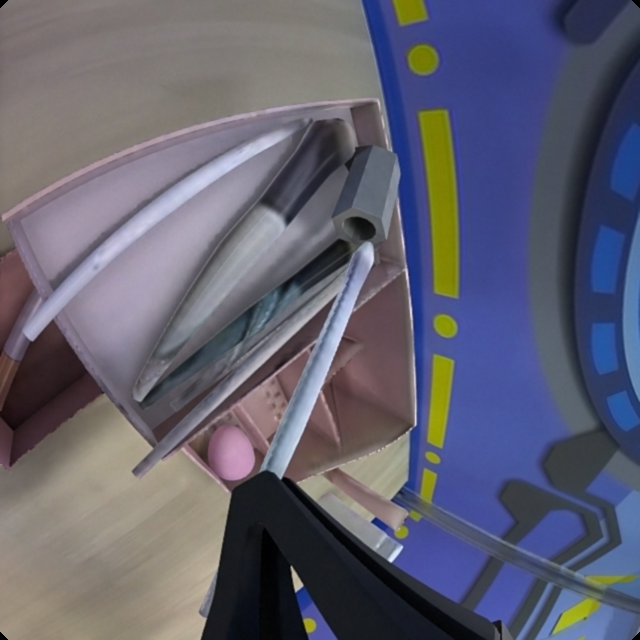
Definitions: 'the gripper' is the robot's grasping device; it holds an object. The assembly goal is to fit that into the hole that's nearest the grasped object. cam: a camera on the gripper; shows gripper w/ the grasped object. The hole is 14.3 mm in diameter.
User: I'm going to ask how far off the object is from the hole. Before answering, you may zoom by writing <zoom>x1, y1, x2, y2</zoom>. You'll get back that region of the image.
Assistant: <zoom>320, 200, 450, 330</zoom>
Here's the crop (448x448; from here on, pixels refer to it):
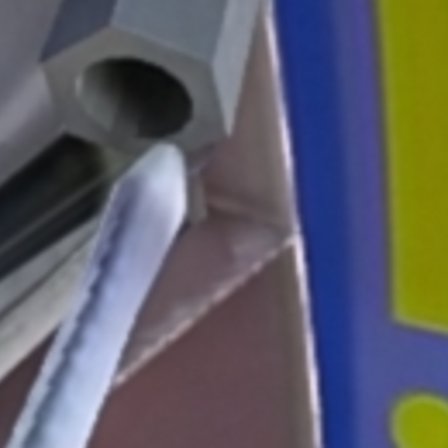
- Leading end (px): (167, 155)
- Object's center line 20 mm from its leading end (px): (116, 279)
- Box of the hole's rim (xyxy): [77, 56, 193, 139]
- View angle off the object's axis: 47 degrees
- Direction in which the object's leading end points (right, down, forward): [0.37, -0.82, 0.44]
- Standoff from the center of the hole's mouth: 3.2 mm
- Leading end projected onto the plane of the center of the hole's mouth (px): (173, 135)
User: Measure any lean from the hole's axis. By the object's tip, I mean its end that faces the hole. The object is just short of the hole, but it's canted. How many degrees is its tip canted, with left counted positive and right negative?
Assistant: -6°
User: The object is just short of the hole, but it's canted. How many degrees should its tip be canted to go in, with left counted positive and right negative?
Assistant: +6°
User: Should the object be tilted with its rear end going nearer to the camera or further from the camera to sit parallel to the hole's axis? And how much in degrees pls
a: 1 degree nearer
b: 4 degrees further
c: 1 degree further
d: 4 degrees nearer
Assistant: b
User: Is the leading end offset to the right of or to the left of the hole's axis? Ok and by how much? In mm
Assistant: 5.6 mm right
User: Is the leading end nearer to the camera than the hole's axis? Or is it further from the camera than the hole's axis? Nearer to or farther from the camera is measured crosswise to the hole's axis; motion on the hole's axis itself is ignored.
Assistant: Further
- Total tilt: 7 degrees
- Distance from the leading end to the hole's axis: 7.2 mm
